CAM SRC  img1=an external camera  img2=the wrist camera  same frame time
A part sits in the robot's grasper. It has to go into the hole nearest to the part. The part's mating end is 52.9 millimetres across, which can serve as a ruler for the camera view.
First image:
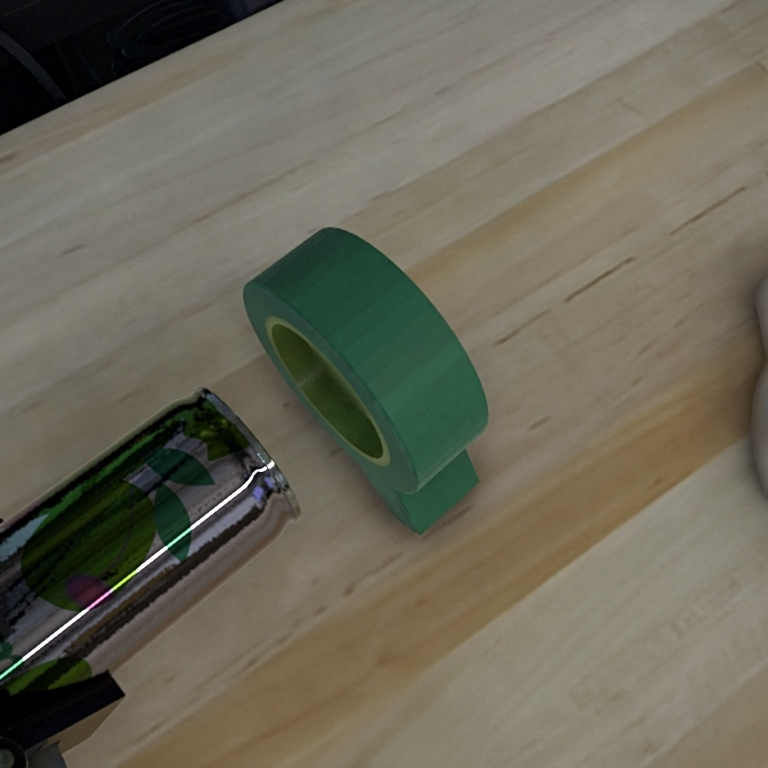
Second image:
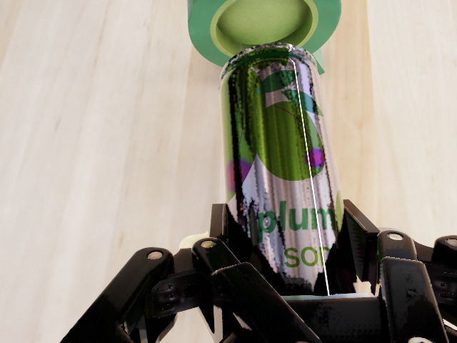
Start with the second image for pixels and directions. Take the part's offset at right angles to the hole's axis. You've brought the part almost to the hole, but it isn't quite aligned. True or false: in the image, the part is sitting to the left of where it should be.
True
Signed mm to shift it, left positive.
-1 mm
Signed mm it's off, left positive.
1 mm
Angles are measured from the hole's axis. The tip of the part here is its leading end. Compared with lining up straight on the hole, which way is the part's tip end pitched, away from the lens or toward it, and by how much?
Away from the lens, 3°
